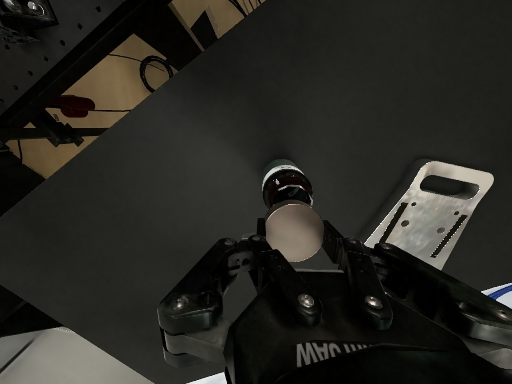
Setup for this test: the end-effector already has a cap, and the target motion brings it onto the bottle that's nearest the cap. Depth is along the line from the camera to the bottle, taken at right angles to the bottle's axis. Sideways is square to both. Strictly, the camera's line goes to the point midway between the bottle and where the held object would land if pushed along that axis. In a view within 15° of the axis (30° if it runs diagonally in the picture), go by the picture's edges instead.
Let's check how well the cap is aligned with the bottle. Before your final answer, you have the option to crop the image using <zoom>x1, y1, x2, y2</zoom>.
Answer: <zoom>240, 160, 360, 280</zoom>
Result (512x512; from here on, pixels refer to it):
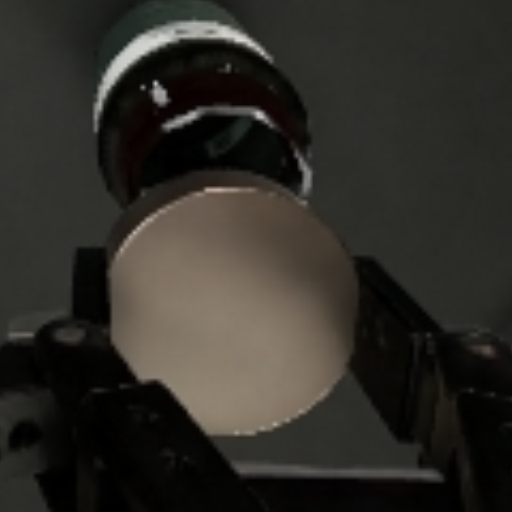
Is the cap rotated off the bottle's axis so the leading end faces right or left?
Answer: Left
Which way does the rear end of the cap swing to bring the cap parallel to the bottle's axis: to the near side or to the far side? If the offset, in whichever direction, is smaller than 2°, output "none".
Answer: Far side
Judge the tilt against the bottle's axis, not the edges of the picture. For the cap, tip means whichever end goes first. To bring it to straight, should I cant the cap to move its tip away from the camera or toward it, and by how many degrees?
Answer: Tip toward the camera, 11°
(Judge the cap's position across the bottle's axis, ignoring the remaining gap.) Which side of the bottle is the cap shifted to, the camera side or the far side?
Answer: The far side, 6.5 mm.
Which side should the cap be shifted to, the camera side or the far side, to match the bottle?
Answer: The camera side, 6.5 mm.
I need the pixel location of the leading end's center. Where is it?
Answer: [214, 283]
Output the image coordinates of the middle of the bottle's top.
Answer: [219, 190]
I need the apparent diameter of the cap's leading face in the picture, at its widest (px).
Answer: 238 px
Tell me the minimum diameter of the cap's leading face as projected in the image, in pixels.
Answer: 222 px
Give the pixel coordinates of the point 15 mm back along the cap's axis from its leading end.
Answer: [227, 310]
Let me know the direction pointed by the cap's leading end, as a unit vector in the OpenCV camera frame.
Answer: [0.02, -0.18, 0.98]
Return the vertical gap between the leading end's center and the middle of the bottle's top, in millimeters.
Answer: 30.1 mm
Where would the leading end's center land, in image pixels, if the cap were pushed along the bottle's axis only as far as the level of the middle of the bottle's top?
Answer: [195, 220]
